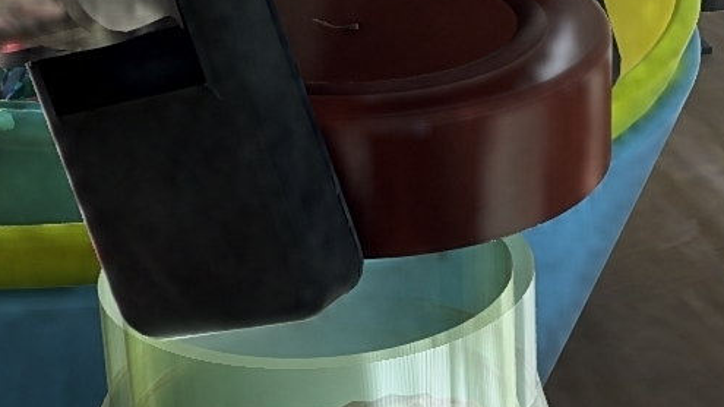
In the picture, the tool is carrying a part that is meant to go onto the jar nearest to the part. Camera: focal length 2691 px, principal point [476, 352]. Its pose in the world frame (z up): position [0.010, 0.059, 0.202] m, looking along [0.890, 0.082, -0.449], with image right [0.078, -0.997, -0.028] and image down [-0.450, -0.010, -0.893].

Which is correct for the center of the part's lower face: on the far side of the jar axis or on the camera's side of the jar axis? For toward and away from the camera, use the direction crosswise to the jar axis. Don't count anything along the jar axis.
far side

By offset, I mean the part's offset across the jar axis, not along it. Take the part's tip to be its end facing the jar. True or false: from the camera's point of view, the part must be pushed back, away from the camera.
False

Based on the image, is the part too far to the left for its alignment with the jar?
No

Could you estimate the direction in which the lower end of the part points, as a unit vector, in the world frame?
[0.01, 0.00, -1.00]

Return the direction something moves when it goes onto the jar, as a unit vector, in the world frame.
[0.00, 0.00, -1.00]

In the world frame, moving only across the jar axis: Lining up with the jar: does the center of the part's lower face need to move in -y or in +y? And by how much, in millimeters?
+y, 3.1 mm

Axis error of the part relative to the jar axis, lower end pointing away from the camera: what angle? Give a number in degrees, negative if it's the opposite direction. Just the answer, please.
0.4

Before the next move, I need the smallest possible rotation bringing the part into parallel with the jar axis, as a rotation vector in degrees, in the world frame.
[0, 0, 0]

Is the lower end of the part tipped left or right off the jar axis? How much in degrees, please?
left, 0.2°

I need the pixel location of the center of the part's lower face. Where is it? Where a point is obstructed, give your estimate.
[361, 155]

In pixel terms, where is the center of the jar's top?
[316, 269]

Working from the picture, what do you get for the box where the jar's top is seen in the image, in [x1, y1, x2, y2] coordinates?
[96, 185, 533, 368]

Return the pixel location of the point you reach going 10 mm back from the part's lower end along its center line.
[356, 51]

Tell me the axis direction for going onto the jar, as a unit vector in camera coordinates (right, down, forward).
[0.03, 0.89, 0.45]

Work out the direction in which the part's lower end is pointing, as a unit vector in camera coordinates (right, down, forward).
[0.02, 0.89, 0.46]

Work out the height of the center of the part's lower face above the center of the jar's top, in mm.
6.7 mm

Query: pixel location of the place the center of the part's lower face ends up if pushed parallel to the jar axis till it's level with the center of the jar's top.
[365, 224]
